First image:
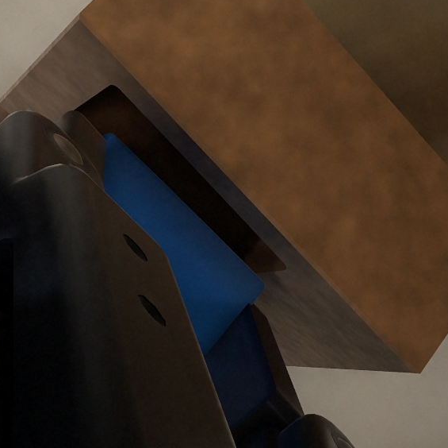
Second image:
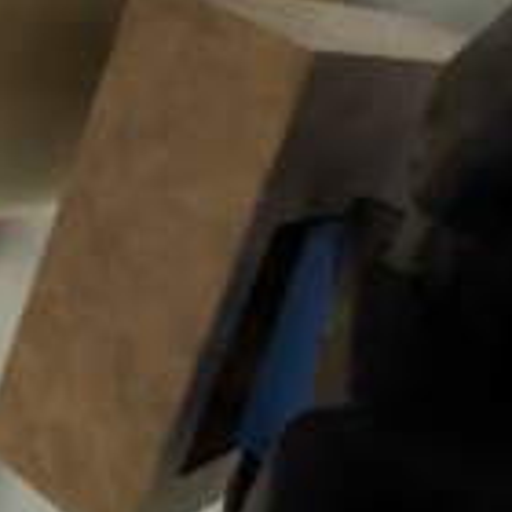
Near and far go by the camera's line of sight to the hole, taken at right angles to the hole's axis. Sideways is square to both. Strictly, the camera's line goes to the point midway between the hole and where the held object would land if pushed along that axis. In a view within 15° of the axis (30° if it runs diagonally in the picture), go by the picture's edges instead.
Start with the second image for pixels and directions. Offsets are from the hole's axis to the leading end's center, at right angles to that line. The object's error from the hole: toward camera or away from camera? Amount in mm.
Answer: Away from camera, 1.7 mm.
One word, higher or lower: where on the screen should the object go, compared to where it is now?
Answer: lower
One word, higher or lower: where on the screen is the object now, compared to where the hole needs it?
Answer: higher
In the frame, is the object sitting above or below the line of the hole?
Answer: Above
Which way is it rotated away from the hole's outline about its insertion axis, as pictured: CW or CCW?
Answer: CCW
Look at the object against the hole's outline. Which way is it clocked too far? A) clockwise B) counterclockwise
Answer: B
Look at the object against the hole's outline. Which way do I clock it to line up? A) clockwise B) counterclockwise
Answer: A
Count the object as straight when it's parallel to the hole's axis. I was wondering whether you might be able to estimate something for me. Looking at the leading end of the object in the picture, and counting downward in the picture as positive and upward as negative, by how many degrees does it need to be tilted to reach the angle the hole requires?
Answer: +2°
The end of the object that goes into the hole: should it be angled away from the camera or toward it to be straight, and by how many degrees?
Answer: Toward the camera, 3°
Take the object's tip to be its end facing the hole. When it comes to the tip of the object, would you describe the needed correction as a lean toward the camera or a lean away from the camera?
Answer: Toward
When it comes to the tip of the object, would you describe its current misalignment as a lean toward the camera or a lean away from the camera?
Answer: Away
